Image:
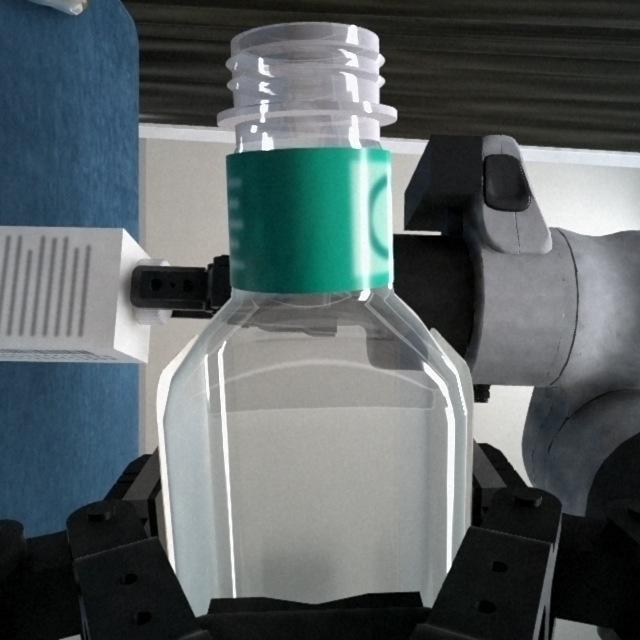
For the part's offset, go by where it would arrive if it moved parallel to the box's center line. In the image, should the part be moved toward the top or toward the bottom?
Bottom

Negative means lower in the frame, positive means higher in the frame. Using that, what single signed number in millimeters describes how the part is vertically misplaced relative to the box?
+5.1 mm

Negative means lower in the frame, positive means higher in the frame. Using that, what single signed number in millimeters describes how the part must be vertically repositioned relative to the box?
-5.1 mm
